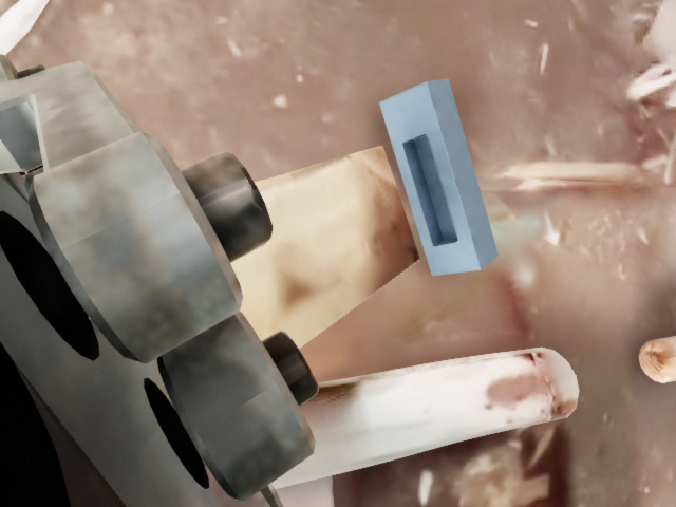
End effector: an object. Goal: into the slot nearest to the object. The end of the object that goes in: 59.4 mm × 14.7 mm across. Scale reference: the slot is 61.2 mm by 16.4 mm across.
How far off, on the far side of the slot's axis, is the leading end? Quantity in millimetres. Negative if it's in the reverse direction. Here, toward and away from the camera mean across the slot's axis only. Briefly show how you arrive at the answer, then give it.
Leading end at x=391, y=206, slot at x=430, y=192
Gap along the axis ≈ 36.0 mm
Pushed straight in, it lands at x=426, y=190
Its miss has a component of 3.0 px farther from the camera
Scale that way ≈ 1.59 px/mm
Offset = 3.0 / 1.59 = 1.9 mm
Answer: 1.9

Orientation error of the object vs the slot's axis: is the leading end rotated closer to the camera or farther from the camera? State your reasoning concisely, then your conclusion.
If it were straight, the object would be seen about 36° from end-on
It's seen about 29° from end-on
Its back end leans 36 - 29 = 7° closer to the camera, so its leading end points farther from the camera
Answer: Farther

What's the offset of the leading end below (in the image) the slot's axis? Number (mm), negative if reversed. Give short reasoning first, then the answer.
Leading end at x=391, y=206, slot at x=430, y=192
Gap along the axis ≈ 36.0 mm
Pushed straight in, it lands at x=426, y=190
Its miss has a component of 2.9 px up in the image
Scale that way ≈ 1.82 px/mm
Offset = 2.9 / 1.82 = 1.6 mm
Answer: -1.6

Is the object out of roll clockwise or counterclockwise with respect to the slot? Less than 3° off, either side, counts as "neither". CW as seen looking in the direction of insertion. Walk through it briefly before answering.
Across its leading end, its midline runs from x=371, y=149 to x=409, y=261
Matched to the slot, that would run from x=373, y=149 to x=408, y=262
So it's rolled about 2° counterclockwise
Answer: neither
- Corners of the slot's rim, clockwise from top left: x=401, y=142, x=426, y=133, x=458, y=242, x=433, y=246
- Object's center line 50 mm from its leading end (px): x=338, y=230
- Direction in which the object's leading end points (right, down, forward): [0.53, -0.28, 0.80]
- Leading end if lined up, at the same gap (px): x=395, y=208
